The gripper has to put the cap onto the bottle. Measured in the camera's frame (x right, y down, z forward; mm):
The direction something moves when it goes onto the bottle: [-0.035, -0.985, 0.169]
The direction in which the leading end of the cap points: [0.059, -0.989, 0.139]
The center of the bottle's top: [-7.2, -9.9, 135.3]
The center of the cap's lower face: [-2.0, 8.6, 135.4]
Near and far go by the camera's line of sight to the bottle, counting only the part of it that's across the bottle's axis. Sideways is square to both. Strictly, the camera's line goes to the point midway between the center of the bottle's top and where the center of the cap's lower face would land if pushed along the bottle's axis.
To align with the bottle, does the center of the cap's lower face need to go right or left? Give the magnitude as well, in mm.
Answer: 4.6 mm left

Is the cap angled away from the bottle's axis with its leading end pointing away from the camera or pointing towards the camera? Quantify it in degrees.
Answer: 2 deg towards

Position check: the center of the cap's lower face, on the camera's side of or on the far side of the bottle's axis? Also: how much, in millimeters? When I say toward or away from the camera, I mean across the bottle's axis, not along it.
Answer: 3.1 mm to the far side
